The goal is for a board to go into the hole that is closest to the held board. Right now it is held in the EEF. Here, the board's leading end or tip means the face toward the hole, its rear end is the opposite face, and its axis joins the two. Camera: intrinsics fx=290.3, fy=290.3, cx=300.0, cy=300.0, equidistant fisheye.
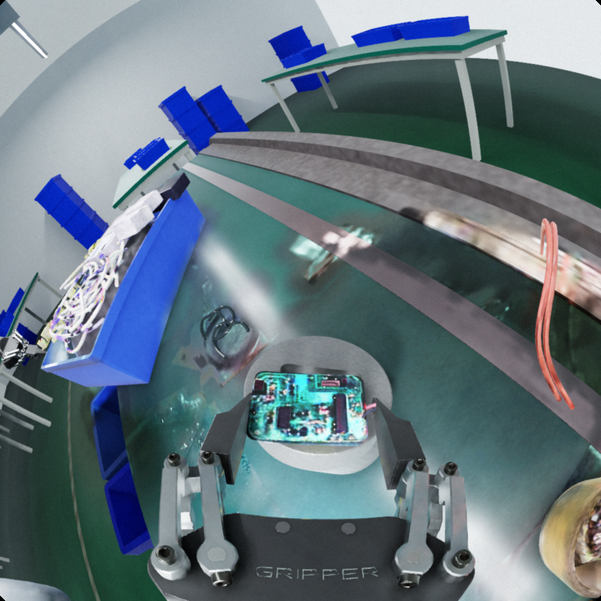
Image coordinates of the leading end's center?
(308, 424)
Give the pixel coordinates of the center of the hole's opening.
(319, 386)
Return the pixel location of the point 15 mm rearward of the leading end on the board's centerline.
(309, 413)
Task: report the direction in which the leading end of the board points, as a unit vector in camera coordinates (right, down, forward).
[-0.02, 0.73, 0.68]
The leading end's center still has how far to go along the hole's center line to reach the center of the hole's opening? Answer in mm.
7 mm
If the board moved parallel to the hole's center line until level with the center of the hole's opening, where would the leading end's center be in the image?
(308, 429)
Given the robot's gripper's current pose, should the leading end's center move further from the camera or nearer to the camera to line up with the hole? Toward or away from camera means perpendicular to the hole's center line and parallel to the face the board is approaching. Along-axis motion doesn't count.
further
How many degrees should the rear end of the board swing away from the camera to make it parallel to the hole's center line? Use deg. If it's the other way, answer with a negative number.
6.9
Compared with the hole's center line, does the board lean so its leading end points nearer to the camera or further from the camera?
further
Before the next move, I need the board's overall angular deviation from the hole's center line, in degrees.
6.9
